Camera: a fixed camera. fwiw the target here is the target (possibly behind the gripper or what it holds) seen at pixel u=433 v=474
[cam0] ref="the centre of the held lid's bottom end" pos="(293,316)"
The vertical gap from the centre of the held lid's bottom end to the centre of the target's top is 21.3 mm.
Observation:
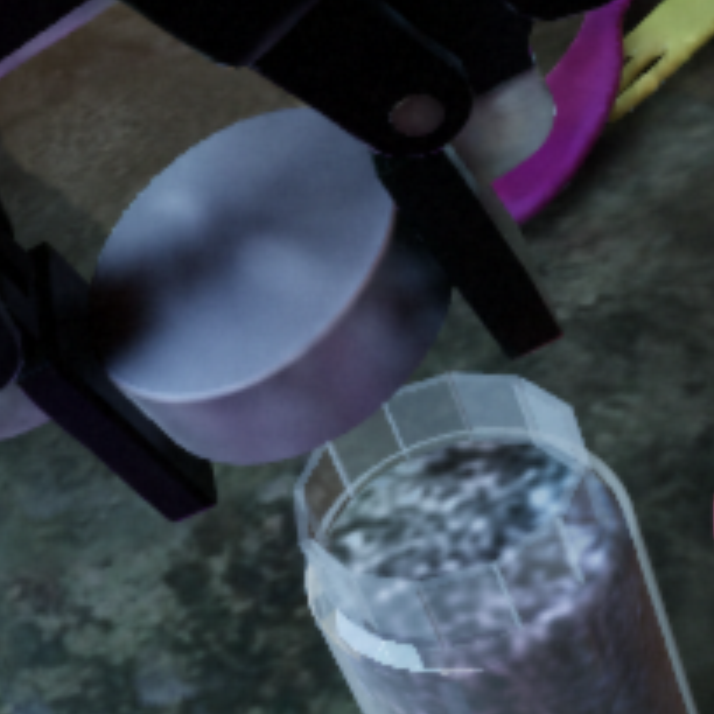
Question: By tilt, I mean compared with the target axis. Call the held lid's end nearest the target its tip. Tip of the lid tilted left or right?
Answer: Right

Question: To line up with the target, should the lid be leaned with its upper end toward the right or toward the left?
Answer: Its upper end should be leaned toward the right.

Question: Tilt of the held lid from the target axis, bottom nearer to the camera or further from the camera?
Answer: further

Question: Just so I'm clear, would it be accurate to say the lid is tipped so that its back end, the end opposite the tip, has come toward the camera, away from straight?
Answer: Yes

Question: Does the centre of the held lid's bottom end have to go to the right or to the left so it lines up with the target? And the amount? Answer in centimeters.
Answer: right, 0.81 cm

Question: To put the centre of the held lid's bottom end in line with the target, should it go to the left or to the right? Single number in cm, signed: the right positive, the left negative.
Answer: 0.81

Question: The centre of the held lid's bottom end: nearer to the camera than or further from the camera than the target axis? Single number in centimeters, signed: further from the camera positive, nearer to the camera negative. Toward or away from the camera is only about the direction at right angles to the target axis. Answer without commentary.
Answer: 1.33

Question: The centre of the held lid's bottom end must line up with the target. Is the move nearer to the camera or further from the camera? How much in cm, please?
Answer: nearer, 1.33 cm

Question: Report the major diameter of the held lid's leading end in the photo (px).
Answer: 350 px

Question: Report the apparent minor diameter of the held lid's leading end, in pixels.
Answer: 234 px

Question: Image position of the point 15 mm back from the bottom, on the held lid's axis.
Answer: (232,246)

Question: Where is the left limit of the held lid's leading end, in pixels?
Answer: (151,404)

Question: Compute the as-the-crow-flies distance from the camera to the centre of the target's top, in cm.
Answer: 20.9 cm

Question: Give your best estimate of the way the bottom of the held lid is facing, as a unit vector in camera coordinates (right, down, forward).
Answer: [0.60, 0.51, 0.62]

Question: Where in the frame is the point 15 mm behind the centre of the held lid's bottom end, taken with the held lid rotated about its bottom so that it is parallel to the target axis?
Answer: (251,224)

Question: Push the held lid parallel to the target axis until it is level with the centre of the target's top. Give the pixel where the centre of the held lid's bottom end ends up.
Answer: (346,434)

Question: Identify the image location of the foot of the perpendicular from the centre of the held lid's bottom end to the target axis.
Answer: (383,351)

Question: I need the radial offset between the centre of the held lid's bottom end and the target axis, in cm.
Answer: 1.56 cm
